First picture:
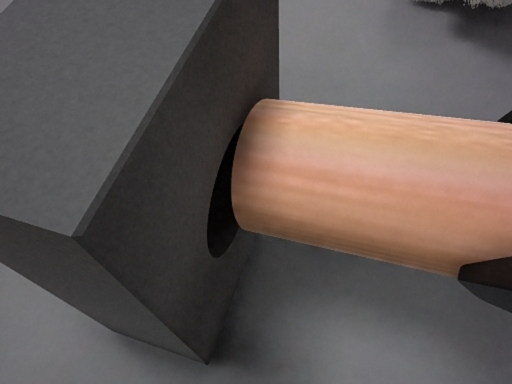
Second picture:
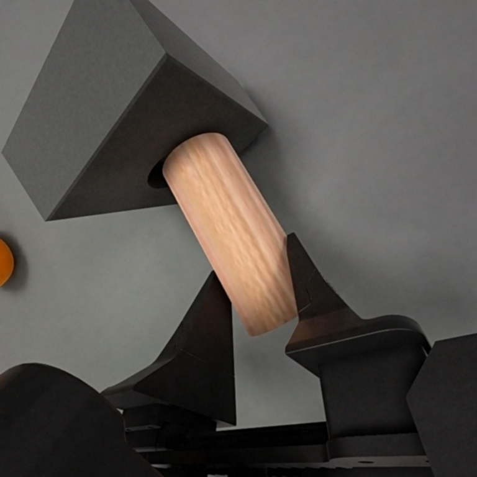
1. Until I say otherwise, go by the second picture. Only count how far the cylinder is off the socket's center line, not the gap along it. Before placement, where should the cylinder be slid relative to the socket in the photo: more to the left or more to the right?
It should be slid more to the left.
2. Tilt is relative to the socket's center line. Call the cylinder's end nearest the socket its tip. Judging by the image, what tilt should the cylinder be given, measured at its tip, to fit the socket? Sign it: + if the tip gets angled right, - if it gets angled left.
-5°
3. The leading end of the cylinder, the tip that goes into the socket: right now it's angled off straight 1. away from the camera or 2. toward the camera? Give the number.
1
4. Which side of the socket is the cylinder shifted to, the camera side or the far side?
The camera side, 5 mm.
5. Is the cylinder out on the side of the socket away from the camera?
No
